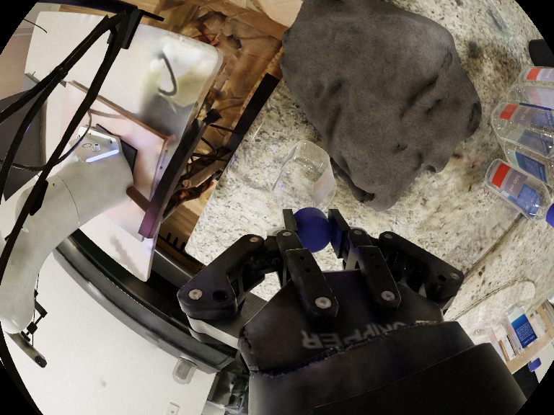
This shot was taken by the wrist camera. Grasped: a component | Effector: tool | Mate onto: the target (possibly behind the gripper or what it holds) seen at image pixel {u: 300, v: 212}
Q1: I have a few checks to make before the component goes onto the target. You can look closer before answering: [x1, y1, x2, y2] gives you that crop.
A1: [270, 190, 370, 290]
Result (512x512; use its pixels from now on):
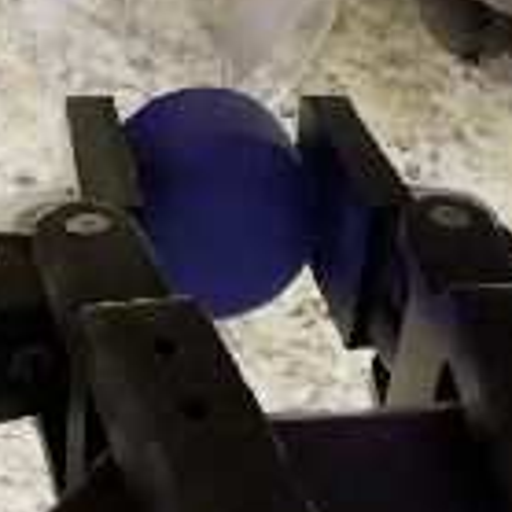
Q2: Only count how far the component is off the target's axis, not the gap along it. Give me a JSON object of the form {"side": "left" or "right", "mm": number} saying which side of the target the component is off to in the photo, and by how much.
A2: {"side": "right", "mm": 7.9}
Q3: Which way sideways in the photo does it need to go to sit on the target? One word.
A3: left
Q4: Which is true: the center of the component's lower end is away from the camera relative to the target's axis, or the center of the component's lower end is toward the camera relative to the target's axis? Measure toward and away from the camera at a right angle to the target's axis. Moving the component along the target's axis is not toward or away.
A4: away
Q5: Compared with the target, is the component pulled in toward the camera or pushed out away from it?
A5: Pushed out
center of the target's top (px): (155,116)
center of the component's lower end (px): (197,178)
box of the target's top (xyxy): [79, 46, 231, 181]
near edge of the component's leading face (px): (207,85)
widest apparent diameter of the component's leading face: 200 px
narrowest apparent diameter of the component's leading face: 174 px
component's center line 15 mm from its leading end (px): (215,225)
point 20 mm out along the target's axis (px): (145,179)
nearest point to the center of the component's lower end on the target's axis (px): (148,158)
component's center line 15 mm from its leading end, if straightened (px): (192,232)
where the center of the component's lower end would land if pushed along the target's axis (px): (200,134)
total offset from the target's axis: 8.3 mm
